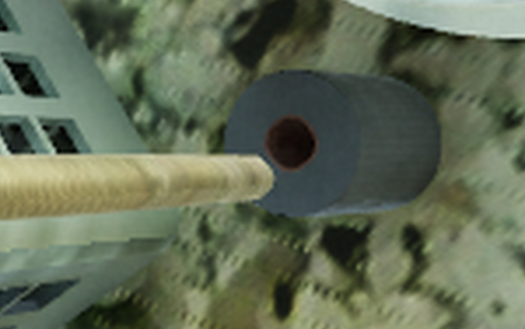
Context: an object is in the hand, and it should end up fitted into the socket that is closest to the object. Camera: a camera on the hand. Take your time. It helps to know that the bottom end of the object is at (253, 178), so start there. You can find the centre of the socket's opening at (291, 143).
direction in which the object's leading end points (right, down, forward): [0.34, 0.08, 0.94]
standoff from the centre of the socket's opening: 30 mm
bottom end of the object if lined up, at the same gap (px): (198, 143)
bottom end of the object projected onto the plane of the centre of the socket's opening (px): (342, 174)
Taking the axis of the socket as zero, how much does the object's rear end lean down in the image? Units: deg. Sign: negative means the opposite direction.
0
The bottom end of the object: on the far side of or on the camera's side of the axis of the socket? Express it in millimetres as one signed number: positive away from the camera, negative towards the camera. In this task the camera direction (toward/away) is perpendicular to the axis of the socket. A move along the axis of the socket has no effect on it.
-8
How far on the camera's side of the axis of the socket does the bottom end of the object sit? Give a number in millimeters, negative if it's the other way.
8
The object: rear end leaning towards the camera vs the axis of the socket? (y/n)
yes
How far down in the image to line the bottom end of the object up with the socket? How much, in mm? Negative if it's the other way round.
-5
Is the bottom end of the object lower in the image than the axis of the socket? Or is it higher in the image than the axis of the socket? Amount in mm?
5 mm lower
